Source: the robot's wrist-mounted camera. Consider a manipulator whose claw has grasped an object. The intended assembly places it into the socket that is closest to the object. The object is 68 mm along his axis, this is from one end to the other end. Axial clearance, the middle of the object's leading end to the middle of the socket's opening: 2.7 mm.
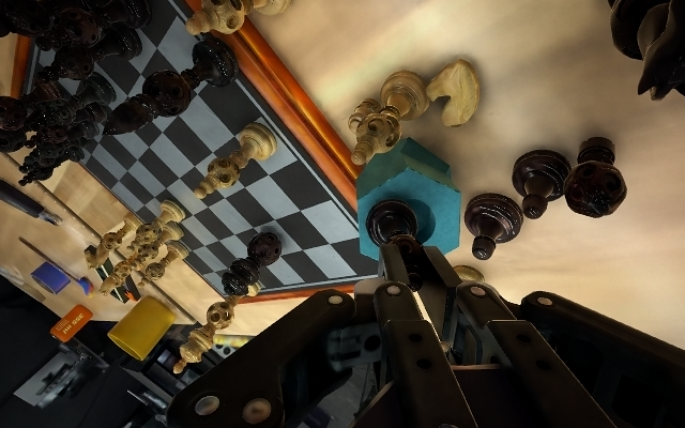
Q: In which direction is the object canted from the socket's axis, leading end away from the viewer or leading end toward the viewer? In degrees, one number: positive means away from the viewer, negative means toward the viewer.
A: 1

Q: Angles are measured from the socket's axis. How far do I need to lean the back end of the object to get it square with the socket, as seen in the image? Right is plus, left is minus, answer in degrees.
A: -2°

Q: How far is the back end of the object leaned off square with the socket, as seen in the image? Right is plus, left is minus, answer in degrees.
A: 2°

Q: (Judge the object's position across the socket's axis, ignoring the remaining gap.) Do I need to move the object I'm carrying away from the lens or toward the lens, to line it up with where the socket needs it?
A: I need to move it away from the lens.
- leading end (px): [390, 222]
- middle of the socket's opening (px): [409, 224]
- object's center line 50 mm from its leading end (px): [405, 265]
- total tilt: 2°
